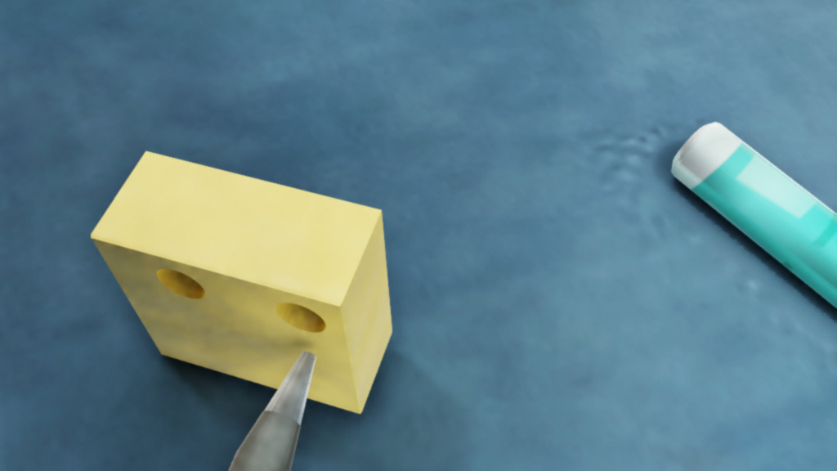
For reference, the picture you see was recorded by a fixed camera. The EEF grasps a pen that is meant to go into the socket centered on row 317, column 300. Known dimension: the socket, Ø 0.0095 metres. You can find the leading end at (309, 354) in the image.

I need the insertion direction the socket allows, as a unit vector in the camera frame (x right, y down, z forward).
[0.30, -0.79, 0.54]
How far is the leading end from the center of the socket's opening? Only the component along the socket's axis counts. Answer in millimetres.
2.5 mm
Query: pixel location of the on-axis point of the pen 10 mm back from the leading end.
(288, 404)
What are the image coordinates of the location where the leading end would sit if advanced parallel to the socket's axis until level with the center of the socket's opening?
(314, 343)
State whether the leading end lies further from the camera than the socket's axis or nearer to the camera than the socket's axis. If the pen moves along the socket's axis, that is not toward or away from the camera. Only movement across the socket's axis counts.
further
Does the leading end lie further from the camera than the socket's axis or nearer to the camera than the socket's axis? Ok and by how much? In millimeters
8.0 mm further
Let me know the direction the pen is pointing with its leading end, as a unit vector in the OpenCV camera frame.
[0.30, -0.80, 0.51]
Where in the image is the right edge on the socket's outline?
(325, 328)
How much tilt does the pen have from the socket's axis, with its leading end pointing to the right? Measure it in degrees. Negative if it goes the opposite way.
-1
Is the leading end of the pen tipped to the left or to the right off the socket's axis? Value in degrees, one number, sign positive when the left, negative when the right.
1
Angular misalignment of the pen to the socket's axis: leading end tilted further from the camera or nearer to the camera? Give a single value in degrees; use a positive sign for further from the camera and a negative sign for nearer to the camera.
-2
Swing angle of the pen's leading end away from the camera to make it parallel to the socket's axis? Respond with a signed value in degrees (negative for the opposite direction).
2
